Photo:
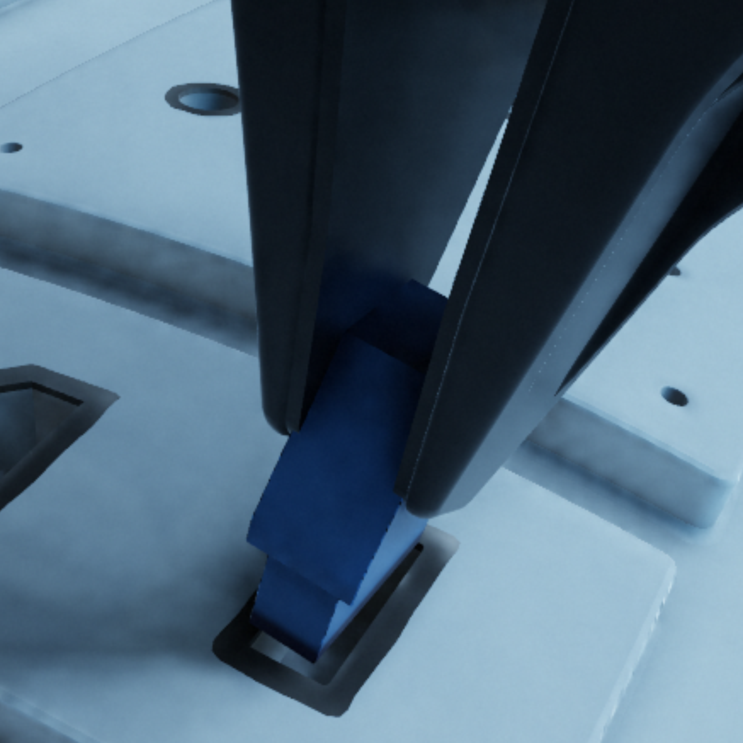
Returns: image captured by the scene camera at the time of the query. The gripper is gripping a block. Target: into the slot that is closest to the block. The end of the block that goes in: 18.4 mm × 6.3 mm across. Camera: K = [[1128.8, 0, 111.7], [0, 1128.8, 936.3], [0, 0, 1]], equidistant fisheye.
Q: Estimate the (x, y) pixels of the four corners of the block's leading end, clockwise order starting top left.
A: x=359, y=503, x=419, y=540, x=314, y=664, x=248, y=622

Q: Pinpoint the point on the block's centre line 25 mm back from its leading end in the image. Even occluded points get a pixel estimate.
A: x=422, y=348

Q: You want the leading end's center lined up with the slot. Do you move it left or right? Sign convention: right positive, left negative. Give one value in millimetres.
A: 0.5

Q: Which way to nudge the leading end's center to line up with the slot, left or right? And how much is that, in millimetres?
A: Right, 0.5 mm

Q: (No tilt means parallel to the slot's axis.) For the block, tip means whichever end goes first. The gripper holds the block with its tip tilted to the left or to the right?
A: The tip is tilted to the left.

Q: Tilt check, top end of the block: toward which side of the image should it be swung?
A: Left

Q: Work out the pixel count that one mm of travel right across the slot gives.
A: 11.9

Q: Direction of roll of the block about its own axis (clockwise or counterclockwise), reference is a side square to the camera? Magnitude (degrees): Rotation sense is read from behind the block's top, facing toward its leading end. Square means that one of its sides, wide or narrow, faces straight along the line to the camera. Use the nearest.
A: Clockwise, 16°

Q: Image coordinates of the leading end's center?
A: x=338, y=578

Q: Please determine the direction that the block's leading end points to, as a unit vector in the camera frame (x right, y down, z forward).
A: [-0.07, 0.37, 0.92]

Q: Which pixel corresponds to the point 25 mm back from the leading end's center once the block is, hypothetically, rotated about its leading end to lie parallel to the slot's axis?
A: x=390, y=339

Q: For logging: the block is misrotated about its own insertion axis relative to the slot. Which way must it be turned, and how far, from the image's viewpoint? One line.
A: counterclockwise 3 degrees

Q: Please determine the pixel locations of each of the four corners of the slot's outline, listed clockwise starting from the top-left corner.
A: x=352, y=509, x=427, y=546, x=326, y=688, x=245, y=645

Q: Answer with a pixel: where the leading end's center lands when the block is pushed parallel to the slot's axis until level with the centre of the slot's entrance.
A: x=336, y=589

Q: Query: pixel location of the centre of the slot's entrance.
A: x=341, y=592
